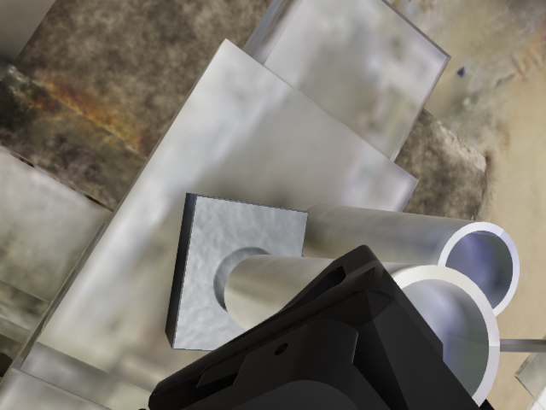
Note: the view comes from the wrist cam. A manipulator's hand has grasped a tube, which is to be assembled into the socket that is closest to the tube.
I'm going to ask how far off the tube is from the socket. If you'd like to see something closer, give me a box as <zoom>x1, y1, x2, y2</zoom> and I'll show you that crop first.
<zoom>190, 230, 320, 360</zoom>
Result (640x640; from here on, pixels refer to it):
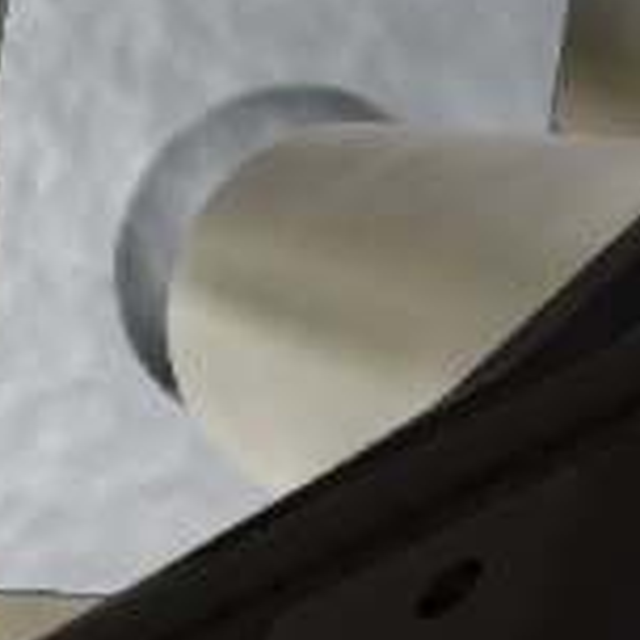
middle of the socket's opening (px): (287, 258)
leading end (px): (352, 312)
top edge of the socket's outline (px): (287, 82)
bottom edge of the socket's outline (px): (288, 433)
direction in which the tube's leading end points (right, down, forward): [-0.31, 0.08, 0.95]
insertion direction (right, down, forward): [-0.32, -0.05, 0.94]
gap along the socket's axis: 29 mm
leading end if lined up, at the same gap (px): (355, 306)
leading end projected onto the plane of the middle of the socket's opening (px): (285, 263)

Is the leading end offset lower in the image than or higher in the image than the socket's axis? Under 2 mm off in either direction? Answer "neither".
neither

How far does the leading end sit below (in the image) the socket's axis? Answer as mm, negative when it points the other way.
1

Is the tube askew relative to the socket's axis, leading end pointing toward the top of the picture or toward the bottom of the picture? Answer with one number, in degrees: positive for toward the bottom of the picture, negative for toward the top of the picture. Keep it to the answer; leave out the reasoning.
7

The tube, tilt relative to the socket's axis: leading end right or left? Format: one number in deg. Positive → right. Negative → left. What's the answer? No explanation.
1
